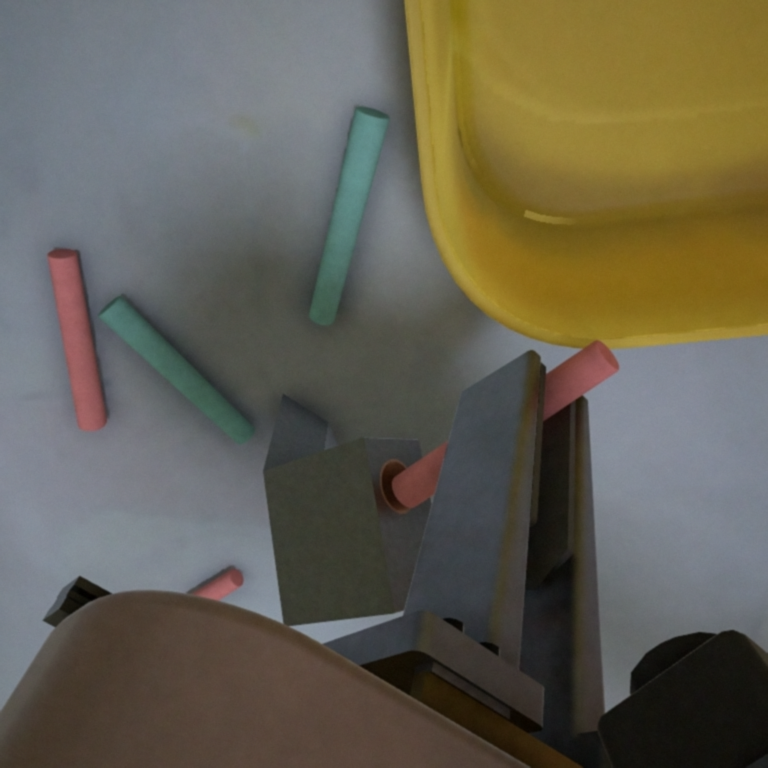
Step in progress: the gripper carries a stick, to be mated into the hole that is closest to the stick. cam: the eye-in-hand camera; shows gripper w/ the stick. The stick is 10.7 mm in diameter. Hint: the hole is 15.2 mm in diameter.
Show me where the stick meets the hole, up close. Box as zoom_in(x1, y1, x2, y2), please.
zoom_in(340, 460, 460, 580)
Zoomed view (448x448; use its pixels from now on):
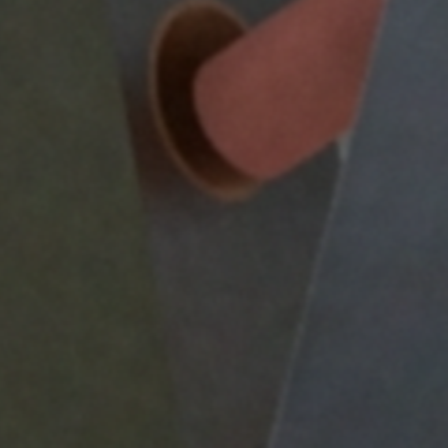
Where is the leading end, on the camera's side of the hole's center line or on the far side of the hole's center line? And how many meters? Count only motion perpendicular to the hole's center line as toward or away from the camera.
Camera's side, 0.002 m
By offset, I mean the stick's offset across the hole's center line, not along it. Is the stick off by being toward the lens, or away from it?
Toward the lens, 2 mm.
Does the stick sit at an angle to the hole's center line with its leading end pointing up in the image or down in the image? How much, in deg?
Down, 16°
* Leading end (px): (240, 119)
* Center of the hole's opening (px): (217, 97)
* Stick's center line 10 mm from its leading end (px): (327, 61)
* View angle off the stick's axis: 55°
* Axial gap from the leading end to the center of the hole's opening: 0.003 m
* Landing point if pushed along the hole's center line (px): (212, 127)
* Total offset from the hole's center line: 0.003 m
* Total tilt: 16°
